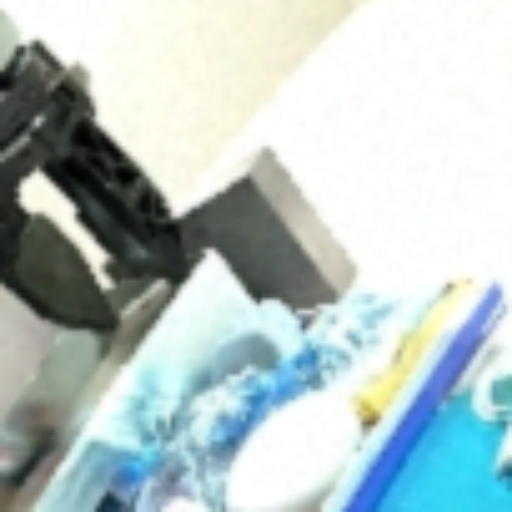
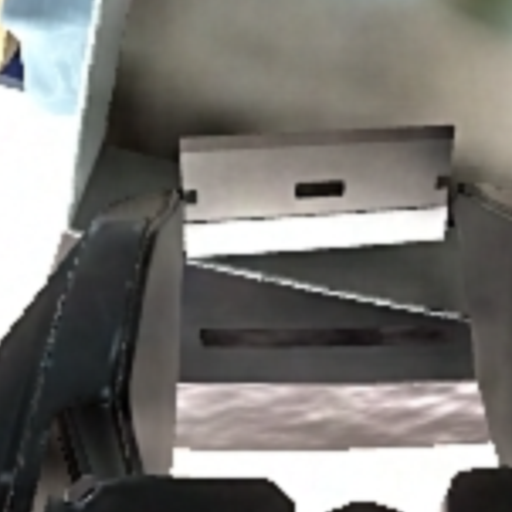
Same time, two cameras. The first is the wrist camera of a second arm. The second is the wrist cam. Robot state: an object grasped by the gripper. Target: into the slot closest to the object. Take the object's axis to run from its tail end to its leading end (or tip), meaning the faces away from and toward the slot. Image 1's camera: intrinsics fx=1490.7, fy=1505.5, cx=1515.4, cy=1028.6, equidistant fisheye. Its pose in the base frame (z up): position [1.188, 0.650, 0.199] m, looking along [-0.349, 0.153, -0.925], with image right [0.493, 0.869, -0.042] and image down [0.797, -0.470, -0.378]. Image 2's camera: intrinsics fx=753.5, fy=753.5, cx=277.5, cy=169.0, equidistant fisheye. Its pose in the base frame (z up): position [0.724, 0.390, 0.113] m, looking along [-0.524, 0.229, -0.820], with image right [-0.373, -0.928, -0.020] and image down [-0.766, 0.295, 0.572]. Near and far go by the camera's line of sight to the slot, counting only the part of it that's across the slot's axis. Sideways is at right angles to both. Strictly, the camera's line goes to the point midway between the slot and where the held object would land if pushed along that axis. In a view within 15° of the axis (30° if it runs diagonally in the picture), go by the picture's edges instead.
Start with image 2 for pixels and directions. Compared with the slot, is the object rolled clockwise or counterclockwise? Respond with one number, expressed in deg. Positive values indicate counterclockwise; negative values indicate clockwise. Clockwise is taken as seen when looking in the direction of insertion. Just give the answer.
7
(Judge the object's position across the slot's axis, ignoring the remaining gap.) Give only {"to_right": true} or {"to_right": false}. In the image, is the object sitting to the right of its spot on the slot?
{"to_right": false}
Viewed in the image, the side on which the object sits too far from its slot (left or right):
Left
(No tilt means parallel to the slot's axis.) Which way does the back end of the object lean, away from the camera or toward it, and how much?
Away from the camera, 6 degrees.
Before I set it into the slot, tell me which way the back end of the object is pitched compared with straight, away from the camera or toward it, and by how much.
Away from the camera by 6°
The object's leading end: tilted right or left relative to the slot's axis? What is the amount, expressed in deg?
0°
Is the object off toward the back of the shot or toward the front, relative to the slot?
Toward the back
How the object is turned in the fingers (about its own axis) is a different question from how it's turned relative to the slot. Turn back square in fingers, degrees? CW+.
+6°
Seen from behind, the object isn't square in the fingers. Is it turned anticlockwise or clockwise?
anticlockwise
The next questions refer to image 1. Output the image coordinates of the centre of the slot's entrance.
(168, 251)
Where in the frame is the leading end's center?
(155, 285)
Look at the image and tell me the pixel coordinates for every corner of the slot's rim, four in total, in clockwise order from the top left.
(130, 271), (202, 224), (208, 232), (136, 278)
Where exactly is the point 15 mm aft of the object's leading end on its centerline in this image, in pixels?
(140, 317)
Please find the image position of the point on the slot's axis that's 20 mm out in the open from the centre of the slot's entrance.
(145, 288)
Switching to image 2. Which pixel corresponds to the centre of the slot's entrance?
(328, 337)
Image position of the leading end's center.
(317, 247)
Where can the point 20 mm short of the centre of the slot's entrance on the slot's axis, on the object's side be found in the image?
(332, 244)
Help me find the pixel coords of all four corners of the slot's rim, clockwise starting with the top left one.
(200, 328), (452, 325), (456, 343), (198, 347)
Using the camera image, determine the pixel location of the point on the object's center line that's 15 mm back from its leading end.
(320, 159)
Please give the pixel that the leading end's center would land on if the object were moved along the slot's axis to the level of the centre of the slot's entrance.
(315, 329)
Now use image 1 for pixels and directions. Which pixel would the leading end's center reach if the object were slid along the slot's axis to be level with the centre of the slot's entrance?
(174, 253)
